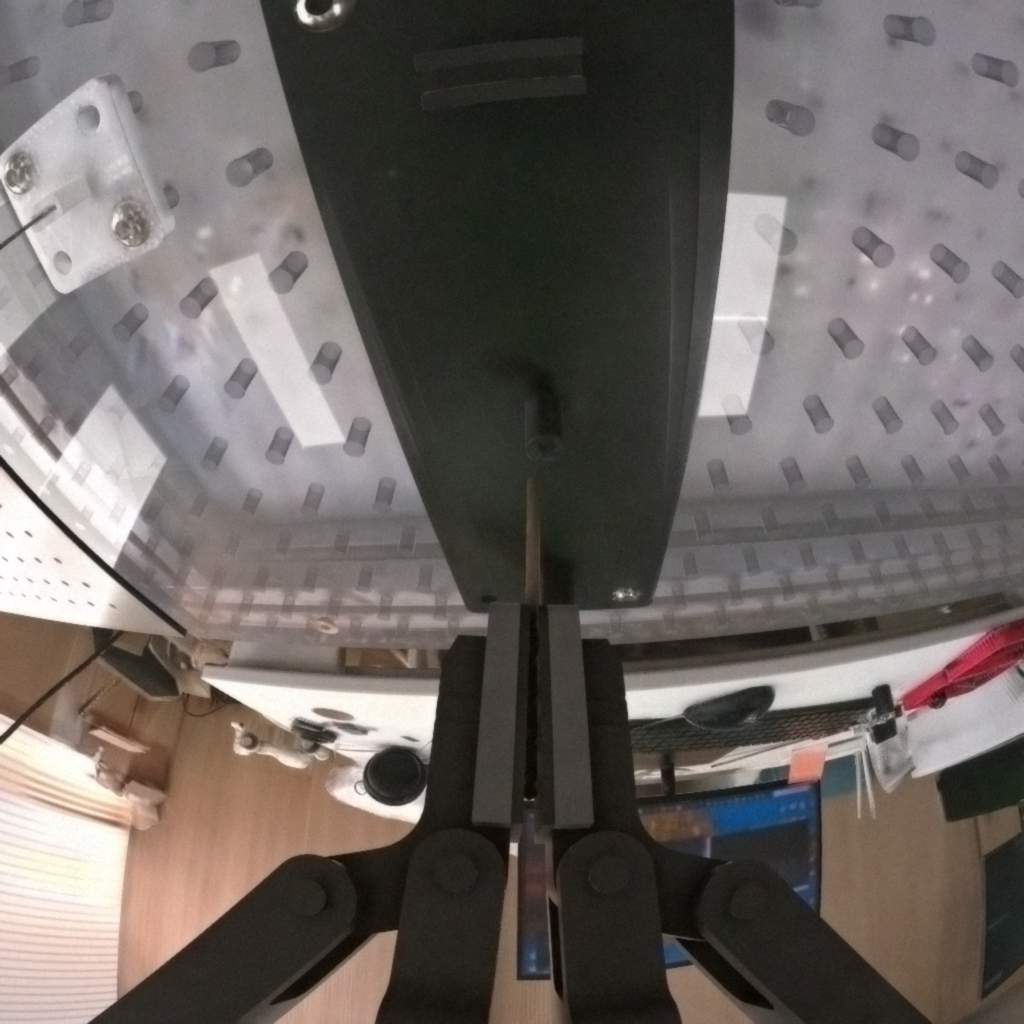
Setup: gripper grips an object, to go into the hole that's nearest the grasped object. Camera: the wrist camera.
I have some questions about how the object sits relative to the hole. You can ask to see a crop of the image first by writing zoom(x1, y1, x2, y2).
zoom(450, 420, 640, 610)
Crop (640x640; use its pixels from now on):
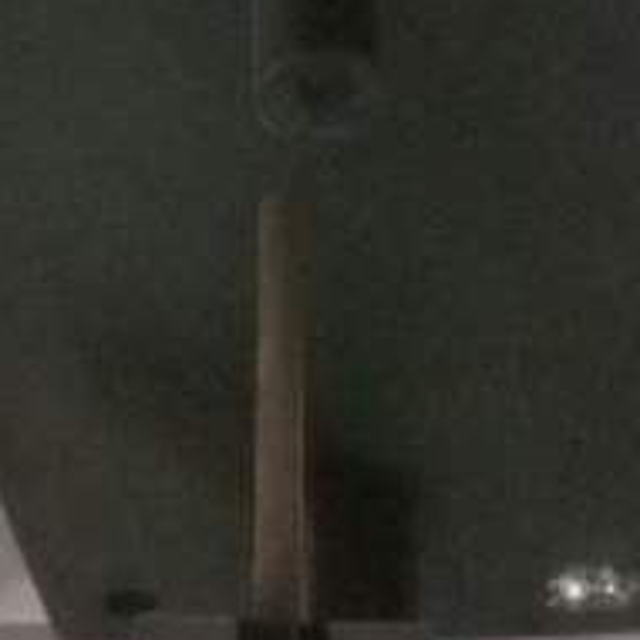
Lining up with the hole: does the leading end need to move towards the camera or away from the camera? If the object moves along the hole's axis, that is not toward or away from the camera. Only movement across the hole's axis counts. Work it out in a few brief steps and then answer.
Leading end at [281, 200], hole at [320, 101]
Gap along the axis ≈ 4.3 mm
Pushed straight in, it lands at [281, 146]
Its miss has a component of 44.7 px away from the camera
Scale that way ≈ 11.47 px/mm
Offset = 44.7 / 11.47 = 3.9 mm
=> Towards
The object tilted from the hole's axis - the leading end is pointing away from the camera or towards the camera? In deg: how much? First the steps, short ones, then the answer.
Leading end at [281, 200]
20 mm back along its center line: [279, 504]
If it were straight, that would be at [283, 488]
The difference has a component of 17.8 px away from the camera
At about 9.79 px/mm, that's 17.8 / 9.79 = 1.8 mm
Its back end leans asin(1.8 / 20) = 5° that way, so its leading end points towards the camera
=> 5 deg towards
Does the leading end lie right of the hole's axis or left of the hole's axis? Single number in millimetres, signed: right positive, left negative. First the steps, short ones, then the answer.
Leading end at [281, 200], hole at [320, 101]
Gap along the axis ≈ 4.3 mm
Pushed straight in, it lands at [281, 146]
Its miss has a component of 39.8 px left
Scale that way ≈ 16.6 px/mm
Offset = 39.8 / 16.6 = 2.4 mm
=> -2.4
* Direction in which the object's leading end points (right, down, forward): [0.03, -0.85, 0.53]
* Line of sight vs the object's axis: 54 deg
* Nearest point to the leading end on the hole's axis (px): [322, 154]
